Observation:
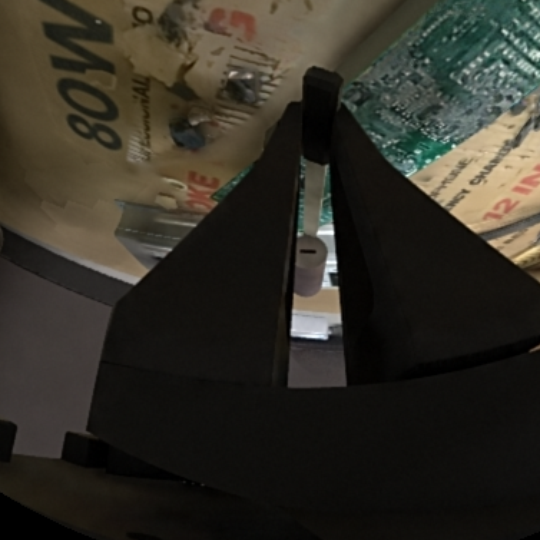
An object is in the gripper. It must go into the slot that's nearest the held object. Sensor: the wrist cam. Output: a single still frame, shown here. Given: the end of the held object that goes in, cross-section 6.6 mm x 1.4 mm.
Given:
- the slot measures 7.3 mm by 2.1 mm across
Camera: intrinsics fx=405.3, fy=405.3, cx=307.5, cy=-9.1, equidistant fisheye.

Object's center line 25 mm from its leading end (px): (311, 215)
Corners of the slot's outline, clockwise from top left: (300, 249), (316, 250), (316, 254), (299, 253)
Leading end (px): (310, 235)
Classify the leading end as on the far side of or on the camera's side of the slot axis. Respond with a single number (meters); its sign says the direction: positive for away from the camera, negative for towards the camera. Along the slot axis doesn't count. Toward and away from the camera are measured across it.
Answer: 0.007
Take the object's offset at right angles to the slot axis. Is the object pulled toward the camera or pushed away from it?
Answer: pushed
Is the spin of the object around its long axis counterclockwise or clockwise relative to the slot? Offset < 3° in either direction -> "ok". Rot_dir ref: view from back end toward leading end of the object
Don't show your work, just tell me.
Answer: Clockwise
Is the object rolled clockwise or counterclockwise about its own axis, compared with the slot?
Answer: Clockwise
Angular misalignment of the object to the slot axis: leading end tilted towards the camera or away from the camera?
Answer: Away
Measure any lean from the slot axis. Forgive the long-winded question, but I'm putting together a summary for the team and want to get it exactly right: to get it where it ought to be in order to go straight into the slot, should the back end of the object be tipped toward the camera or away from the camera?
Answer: Away
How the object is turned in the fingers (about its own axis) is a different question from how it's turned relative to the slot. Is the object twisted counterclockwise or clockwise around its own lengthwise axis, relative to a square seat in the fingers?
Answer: Clockwise
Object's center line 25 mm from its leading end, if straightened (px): (311, 210)
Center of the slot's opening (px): (308, 251)
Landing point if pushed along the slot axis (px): (309, 237)
